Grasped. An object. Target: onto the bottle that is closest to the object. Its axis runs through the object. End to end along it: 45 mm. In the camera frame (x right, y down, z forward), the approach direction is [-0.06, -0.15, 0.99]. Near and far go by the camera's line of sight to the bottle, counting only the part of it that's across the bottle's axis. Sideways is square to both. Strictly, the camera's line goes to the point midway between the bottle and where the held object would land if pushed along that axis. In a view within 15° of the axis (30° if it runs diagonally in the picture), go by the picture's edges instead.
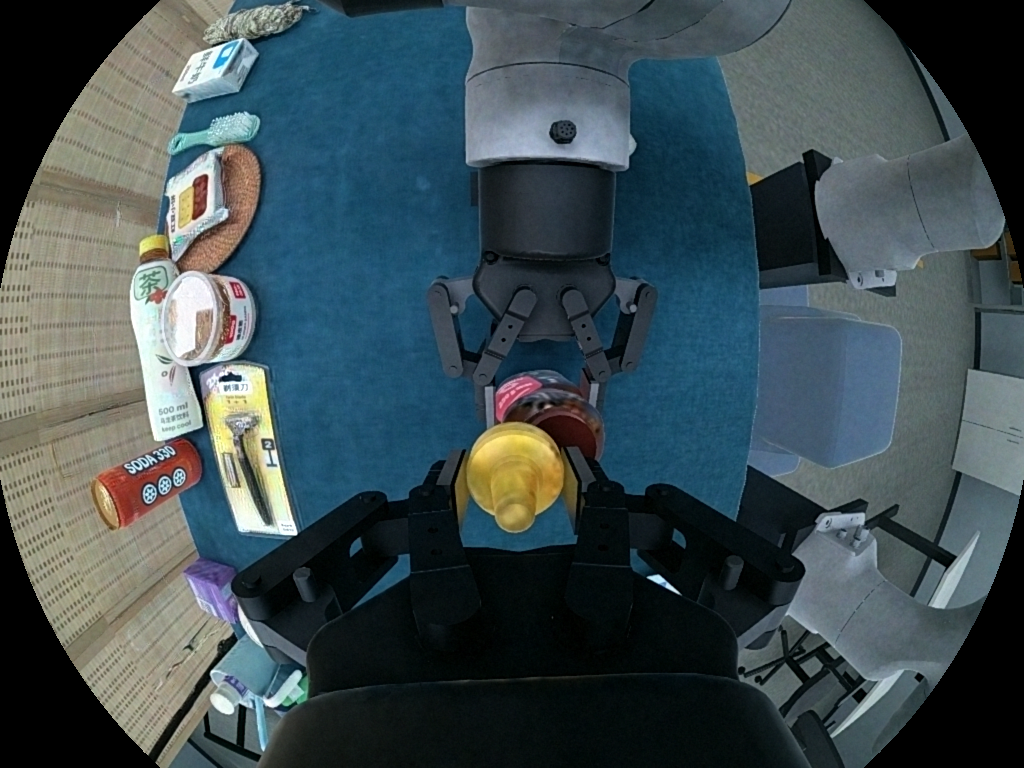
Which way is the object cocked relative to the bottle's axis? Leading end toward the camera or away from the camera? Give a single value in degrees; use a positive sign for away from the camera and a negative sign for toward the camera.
1
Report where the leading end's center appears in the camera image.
(514, 465)
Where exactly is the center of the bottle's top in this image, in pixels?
(560, 451)
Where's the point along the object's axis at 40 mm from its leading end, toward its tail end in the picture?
(515, 506)
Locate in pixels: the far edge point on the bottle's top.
(571, 482)
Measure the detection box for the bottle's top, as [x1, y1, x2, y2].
[523, 415, 596, 484]
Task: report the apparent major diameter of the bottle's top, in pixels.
74 px
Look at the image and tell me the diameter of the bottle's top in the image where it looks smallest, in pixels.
67 px
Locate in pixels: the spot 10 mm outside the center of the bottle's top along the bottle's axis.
(564, 458)
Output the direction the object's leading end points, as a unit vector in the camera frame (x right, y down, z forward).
[0.00, -0.14, 0.99]
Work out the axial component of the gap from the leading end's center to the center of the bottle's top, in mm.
12 mm
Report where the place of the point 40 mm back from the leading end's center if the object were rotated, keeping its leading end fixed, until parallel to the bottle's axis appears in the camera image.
(522, 506)
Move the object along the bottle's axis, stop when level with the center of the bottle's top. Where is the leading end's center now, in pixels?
(513, 456)
